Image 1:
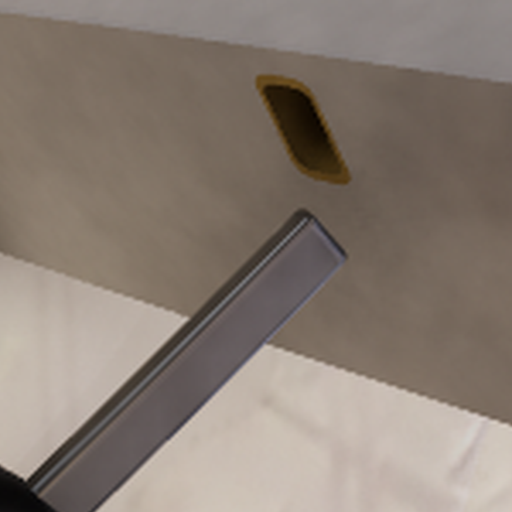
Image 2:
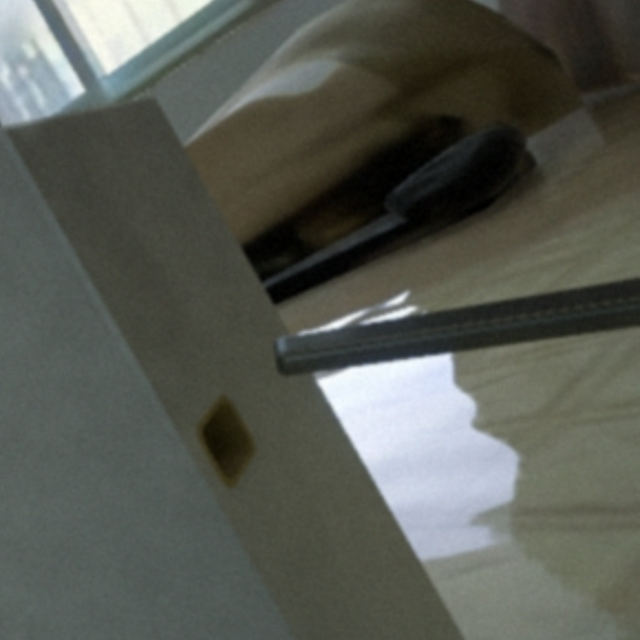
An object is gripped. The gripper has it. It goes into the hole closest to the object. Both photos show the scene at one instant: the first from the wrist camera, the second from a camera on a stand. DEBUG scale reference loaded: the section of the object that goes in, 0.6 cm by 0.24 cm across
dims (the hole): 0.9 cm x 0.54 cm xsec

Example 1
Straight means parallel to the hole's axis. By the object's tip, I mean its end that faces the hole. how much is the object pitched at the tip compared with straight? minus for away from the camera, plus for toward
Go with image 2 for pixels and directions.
+17°
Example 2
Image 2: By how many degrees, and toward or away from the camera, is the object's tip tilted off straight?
17 degrees, toward the camera.
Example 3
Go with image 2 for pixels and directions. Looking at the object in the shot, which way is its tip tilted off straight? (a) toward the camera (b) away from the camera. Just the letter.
a
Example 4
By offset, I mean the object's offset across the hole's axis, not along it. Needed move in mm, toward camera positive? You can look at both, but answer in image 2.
3.8 mm
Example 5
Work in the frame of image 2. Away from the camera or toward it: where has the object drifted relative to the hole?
Away from it
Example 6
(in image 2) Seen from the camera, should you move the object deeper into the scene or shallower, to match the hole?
Shallower
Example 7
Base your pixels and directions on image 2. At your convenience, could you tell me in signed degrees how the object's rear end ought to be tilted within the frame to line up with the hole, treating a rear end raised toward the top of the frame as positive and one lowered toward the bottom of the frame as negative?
+14°
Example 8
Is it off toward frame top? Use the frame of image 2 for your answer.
Yes
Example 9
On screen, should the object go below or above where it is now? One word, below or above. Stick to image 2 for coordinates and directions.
below
